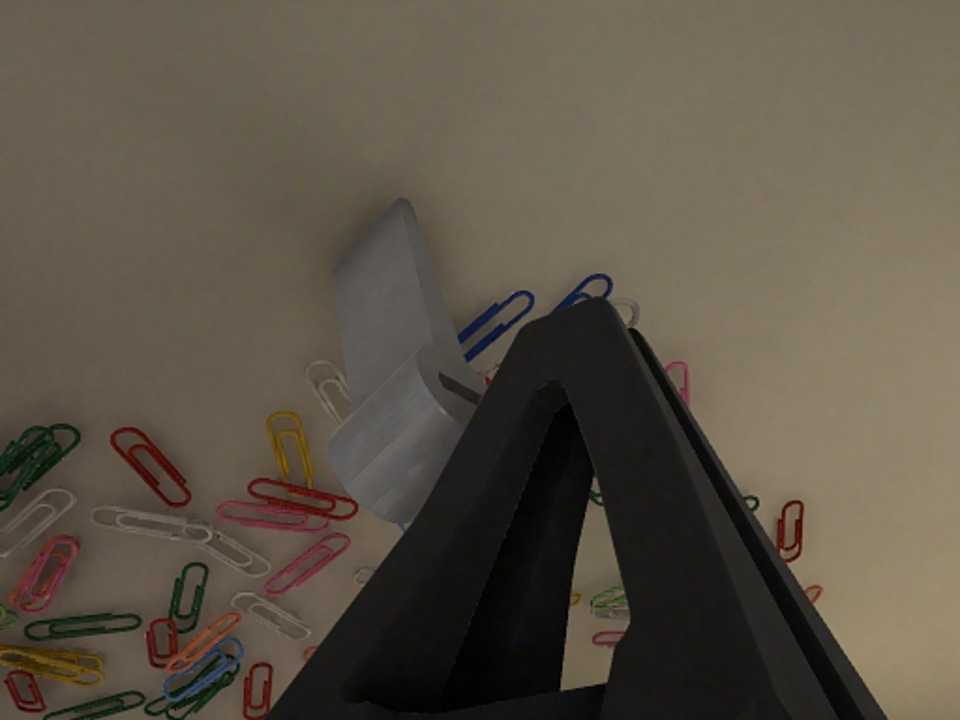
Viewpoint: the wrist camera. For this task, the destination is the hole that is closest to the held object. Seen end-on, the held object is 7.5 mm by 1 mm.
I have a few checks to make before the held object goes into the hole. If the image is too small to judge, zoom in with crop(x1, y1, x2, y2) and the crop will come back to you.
crop(360, 290, 550, 480)
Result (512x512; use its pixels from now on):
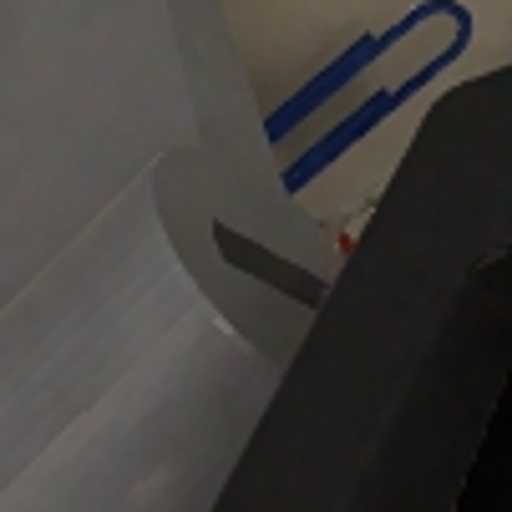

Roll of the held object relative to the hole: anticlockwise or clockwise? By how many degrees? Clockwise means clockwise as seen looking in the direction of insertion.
8° clockwise

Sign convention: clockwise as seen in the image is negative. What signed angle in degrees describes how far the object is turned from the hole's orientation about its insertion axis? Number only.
-8

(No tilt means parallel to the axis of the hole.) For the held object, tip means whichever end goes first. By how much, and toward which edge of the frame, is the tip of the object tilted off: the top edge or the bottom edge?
12° toward the top edge

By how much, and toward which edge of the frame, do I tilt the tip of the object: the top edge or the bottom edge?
12° toward the bottom edge

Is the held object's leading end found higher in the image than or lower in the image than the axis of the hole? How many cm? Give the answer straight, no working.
0.21 cm lower

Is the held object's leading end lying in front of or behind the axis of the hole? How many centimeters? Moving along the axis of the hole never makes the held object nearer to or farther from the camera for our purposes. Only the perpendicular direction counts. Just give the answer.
0.18 cm behind
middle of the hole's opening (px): (278, 272)
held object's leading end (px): (332, 274)
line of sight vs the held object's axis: 68°
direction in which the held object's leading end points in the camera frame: [-0.80, 0.48, 0.36]
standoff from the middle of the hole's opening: 0.15 cm
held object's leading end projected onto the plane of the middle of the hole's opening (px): (314, 291)
